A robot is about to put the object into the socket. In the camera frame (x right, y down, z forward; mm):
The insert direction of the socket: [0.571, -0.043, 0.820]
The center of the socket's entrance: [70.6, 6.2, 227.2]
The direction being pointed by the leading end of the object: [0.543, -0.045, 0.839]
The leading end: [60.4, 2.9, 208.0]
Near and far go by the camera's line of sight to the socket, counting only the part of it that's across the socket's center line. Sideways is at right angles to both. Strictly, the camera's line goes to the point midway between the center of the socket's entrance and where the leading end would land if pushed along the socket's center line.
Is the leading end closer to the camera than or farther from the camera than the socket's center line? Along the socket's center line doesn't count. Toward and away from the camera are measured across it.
Closer
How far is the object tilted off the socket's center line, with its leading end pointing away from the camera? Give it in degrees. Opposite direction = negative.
2
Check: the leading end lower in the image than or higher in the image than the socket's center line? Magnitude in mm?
3.7 mm higher
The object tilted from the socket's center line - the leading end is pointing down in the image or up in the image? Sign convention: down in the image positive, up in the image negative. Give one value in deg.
-1
